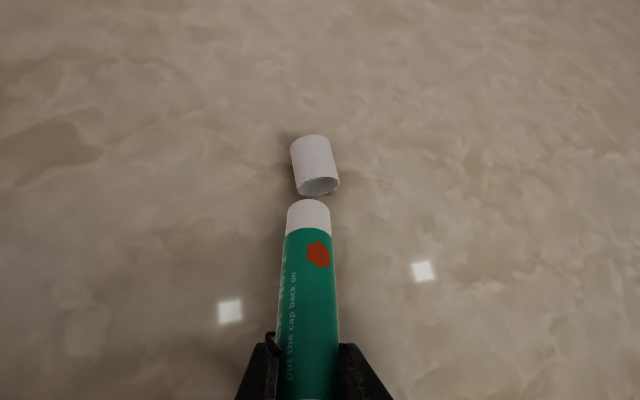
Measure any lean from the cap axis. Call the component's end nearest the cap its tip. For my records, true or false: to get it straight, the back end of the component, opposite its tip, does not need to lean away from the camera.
False

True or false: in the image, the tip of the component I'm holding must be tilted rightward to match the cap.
False

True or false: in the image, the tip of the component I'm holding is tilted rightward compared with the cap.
True

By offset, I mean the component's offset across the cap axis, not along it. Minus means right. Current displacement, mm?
7 mm

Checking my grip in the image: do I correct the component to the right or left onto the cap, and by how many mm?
Right, 7 mm

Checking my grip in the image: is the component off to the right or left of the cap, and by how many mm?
Left, 7 mm

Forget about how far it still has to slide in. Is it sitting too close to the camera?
Yes

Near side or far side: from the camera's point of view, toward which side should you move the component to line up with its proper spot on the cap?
Far side
